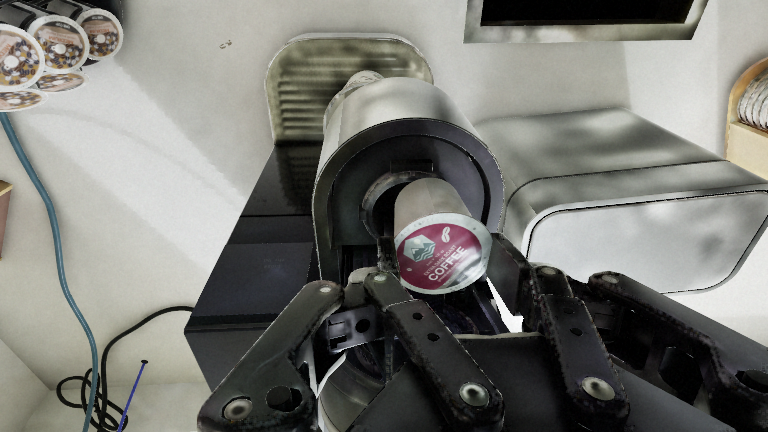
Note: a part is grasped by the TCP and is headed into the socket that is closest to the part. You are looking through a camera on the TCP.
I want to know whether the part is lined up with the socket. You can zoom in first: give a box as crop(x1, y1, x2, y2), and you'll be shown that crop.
crop(340, 80, 520, 260)
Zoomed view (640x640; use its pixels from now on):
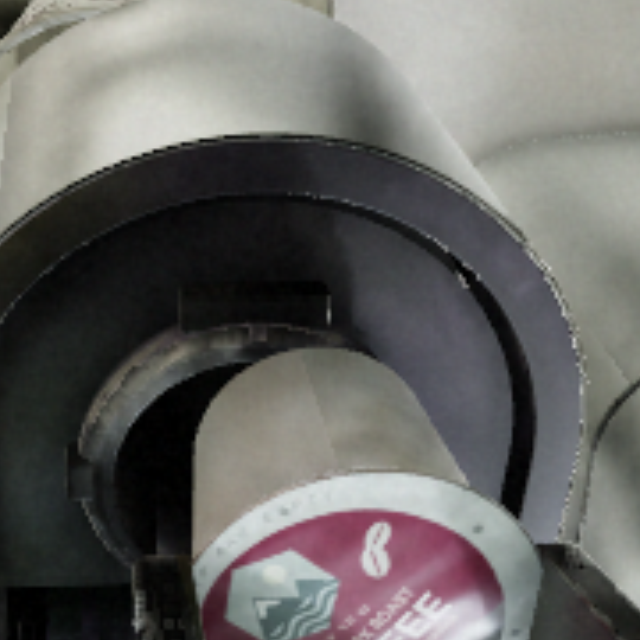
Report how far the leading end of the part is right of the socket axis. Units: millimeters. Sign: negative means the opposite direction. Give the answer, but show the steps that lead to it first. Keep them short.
Leading end at (309, 447), socket at (248, 481)
Gap along the axis ≈ 7.2 mm
Pushed straight in, it lands at (302, 423)
Its miss has a component of 65.9 px right
Scale that way ≈ 5.99 px/mm
Offset = 65.9 / 5.99 = 11.0 mm
=> +11.0
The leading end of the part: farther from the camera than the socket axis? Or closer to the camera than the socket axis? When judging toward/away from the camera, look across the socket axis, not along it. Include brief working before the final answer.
Leading end at (309, 447), socket at (248, 481)
Gap along the axis ≈ 7.2 mm
Pushed straight in, it lands at (302, 423)
Its miss has a component of 42.9 px closer to the camera
Scale that way ≈ 4.95 px/mm
Offset = 42.9 / 4.95 = 8.7 mm
=> Closer
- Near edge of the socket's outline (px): (218, 366)
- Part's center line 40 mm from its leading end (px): (352, 606)
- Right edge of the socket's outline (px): (382, 448)
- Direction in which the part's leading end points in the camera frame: [-0.05, -0.56, 0.83]
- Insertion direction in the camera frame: [-0.06, -0.56, 0.83]
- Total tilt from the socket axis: 1°
